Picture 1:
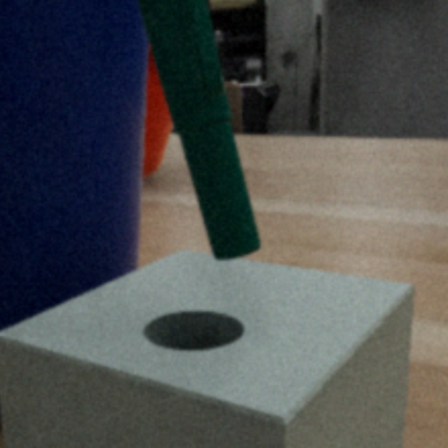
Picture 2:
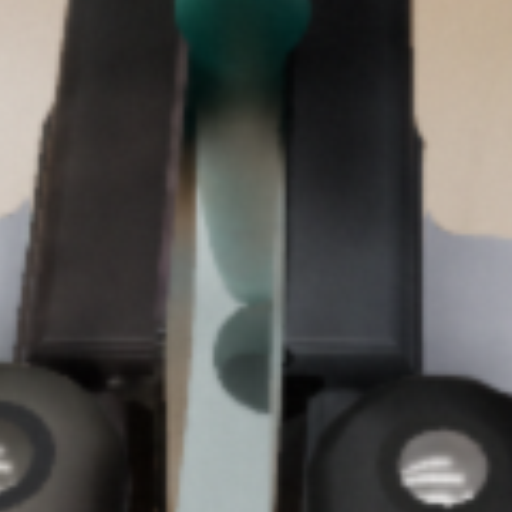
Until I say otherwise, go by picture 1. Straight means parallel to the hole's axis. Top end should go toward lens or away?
toward

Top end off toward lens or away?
away

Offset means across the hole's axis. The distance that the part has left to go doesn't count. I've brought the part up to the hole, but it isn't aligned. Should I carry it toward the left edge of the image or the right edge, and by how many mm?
The left edge, 5.7 mm

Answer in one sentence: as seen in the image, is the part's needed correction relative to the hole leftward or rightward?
Its needed correction is leftward.

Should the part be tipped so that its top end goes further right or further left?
right

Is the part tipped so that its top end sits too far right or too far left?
left

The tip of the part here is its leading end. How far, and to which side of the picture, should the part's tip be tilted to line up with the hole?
14° to the left

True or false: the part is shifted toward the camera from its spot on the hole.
False

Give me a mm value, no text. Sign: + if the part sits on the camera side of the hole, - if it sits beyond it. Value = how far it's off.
-2.3
